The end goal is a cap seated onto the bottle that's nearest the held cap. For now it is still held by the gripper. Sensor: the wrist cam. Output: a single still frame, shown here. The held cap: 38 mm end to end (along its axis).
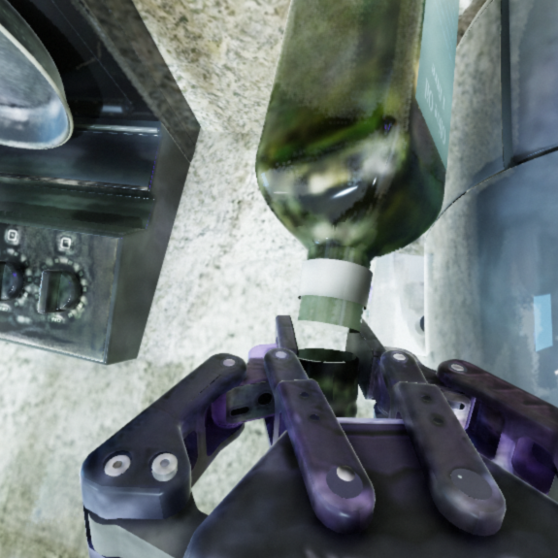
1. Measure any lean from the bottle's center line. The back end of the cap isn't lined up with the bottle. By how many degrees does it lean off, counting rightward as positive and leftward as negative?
+6.8°

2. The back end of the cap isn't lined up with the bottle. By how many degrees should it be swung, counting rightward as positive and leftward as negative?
-6.8°

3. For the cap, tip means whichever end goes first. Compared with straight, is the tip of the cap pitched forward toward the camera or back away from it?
The tip is pitched forward toward the camera.
